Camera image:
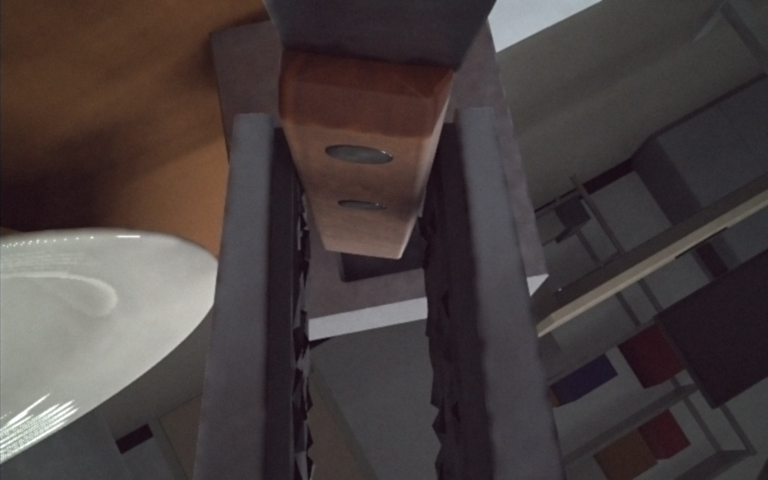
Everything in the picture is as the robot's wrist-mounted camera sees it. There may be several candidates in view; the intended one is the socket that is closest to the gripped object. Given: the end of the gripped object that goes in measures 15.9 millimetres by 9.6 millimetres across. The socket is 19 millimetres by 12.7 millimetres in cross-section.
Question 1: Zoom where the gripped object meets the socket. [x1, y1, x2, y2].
[280, 100, 510, 330]
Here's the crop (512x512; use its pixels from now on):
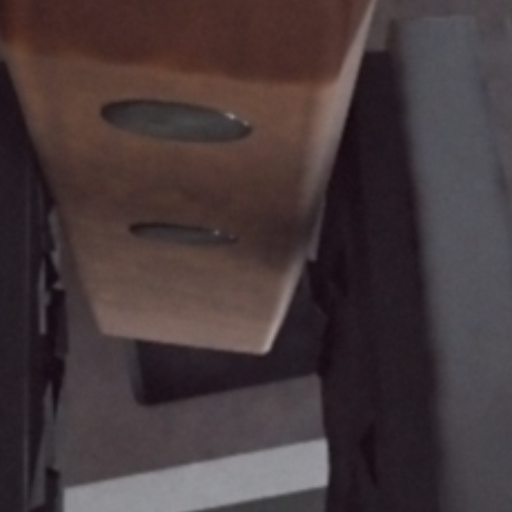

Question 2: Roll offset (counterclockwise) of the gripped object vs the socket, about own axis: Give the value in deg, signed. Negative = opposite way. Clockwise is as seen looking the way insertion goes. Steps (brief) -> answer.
Across its leading end, its midline runs from [108, 280] to [285, 302]
Matched to the socket, that would run from [109, 307] to [284, 275]
So it's rolled about 18° clockwise
So: -18

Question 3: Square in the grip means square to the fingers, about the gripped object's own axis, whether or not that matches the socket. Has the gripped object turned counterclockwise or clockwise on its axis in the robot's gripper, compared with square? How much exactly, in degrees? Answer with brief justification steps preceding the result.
Across its leading end, its midline runs from [108, 280] to [285, 302]
Square in the fingers, that would run from [107, 294] to [286, 288]
So it's rolled about 9° clockwise
So: clockwise, 9 degrees

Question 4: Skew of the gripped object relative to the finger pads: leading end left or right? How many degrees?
right, 1 degree

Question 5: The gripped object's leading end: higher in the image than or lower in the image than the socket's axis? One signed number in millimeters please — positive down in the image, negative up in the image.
0.5

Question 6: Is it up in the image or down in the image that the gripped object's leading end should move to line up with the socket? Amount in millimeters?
up, 0.5 mm

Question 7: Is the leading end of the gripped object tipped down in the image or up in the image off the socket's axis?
up

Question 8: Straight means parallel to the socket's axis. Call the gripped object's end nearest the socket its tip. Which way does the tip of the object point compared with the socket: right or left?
Left

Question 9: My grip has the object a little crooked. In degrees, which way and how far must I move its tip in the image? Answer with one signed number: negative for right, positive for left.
-3°

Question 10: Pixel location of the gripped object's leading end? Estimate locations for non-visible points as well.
[197, 291]

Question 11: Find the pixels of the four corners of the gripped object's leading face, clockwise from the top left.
[115, 225], [292, 247], [279, 358], [100, 335]

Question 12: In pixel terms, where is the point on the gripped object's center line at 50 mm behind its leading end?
[199, 180]

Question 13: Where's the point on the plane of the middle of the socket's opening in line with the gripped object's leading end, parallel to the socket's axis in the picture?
[206, 328]

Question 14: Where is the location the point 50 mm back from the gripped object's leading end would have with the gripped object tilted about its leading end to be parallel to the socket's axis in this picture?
[147, 94]
